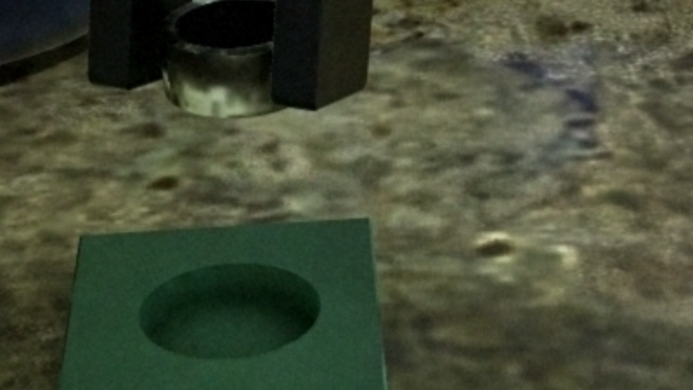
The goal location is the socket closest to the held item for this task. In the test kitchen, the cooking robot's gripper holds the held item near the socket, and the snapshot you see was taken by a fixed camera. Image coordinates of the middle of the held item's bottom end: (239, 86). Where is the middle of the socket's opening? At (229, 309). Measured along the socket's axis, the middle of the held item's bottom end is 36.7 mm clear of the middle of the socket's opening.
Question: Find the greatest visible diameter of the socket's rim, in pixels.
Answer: 183
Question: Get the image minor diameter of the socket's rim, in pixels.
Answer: 95
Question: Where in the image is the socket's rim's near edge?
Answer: (233, 358)
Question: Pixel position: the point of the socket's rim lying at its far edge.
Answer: (226, 263)
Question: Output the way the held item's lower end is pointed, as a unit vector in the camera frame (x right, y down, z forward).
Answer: [0.06, 0.87, 0.49]
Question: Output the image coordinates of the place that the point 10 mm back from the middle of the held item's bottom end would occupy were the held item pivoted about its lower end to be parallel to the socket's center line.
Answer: (235, 28)
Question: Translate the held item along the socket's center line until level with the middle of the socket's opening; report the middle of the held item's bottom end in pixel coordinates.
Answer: (256, 285)
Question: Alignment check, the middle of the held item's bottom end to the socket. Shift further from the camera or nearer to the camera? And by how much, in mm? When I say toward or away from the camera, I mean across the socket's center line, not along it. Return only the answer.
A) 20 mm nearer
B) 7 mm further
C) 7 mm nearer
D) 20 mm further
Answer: C
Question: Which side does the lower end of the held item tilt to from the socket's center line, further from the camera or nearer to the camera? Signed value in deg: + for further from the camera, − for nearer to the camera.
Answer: -1
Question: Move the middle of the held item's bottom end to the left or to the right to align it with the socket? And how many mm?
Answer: 5 mm left
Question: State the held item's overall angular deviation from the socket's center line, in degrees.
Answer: 1
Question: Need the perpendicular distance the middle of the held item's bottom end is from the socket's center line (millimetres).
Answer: 8
